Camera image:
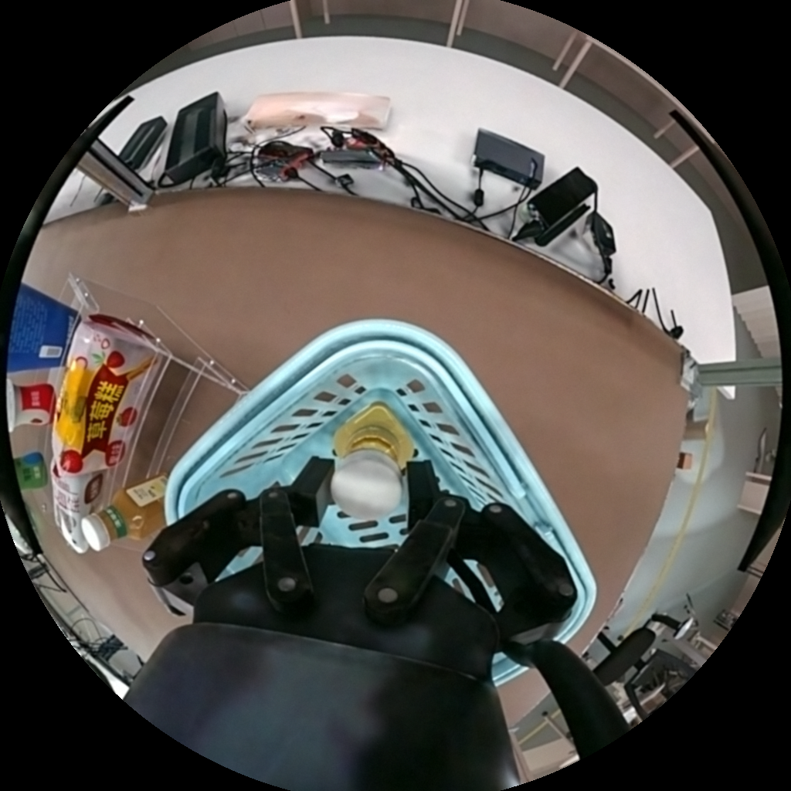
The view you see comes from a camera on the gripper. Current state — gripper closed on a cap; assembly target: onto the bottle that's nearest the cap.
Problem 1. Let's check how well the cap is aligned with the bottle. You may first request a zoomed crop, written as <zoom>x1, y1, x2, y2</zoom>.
<zoom>310, 420, 420, 530</zoom>
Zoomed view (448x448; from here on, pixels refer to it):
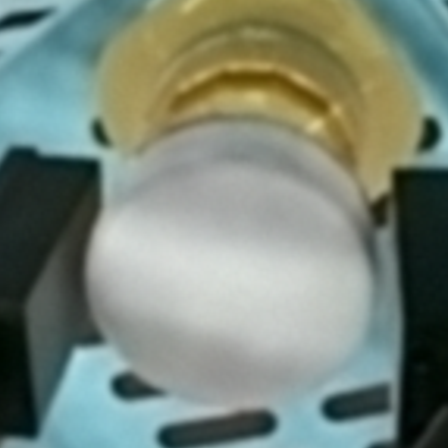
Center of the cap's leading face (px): [240, 237]
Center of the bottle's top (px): [246, 189]
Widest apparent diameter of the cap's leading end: 272 px
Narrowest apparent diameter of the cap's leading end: 240 px
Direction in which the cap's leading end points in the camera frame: [0.00, -0.16, 0.99]
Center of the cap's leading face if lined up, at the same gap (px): [245, 200]
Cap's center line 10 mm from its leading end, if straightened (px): [237, 259]
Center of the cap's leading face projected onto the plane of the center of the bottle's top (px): [242, 225]

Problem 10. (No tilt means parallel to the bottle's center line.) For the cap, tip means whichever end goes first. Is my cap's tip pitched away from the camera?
No.

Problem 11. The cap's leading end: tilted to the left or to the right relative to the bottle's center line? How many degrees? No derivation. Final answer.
2 deg right

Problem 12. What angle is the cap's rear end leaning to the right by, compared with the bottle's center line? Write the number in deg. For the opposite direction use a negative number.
-2

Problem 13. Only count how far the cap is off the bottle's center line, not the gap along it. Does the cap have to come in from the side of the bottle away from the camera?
Yes

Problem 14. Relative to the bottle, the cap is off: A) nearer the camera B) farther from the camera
B
